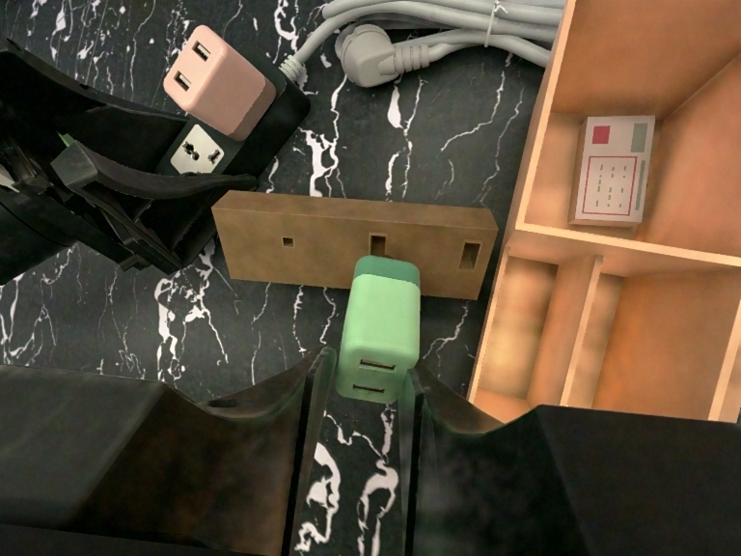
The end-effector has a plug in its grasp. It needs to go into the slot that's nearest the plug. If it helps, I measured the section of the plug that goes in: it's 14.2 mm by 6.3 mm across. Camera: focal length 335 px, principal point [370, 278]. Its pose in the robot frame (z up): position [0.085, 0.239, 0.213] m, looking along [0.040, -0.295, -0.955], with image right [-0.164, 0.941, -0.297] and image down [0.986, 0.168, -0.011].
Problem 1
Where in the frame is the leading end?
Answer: [383, 265]
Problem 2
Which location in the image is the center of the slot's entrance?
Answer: [377, 249]
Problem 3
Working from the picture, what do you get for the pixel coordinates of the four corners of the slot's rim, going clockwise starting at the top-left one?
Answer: [370, 235], [385, 236], [383, 262], [369, 261]
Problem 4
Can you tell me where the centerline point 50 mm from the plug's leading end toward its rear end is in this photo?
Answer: [375, 352]
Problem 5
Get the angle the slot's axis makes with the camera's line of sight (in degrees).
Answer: 33°
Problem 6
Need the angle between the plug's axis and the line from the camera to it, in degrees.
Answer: 42°
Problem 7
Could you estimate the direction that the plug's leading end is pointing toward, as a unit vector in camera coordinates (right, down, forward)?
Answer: [0.09, -0.70, 0.71]
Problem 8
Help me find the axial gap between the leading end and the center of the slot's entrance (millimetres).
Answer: 4 mm
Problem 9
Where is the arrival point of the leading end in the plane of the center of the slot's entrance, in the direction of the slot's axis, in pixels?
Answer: [384, 260]
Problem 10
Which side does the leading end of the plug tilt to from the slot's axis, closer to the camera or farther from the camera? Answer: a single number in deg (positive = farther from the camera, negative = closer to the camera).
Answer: -7
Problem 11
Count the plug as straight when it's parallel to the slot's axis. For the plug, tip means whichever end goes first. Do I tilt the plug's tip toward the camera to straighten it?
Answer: No.
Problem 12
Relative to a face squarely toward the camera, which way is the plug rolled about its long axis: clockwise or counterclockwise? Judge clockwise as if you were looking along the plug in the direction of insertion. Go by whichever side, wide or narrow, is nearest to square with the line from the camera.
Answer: clockwise
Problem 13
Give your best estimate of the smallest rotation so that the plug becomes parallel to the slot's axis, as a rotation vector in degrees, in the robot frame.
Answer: [1, -7, 2]
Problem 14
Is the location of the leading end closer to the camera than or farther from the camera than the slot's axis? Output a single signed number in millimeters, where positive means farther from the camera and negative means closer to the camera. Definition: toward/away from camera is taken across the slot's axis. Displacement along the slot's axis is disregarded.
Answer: 6
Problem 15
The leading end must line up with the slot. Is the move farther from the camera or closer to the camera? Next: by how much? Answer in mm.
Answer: closer, 6 mm
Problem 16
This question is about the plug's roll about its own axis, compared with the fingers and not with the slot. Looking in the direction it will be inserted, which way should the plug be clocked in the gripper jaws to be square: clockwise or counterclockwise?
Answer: Counterclockwise
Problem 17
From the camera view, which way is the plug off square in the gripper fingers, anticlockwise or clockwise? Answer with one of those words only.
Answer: clockwise
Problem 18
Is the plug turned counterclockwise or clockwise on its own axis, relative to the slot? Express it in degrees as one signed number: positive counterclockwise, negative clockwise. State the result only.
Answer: -9
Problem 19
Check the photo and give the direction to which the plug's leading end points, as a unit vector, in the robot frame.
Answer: [-0.68, -0.24, -0.70]
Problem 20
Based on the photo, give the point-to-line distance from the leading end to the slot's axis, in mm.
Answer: 7 mm
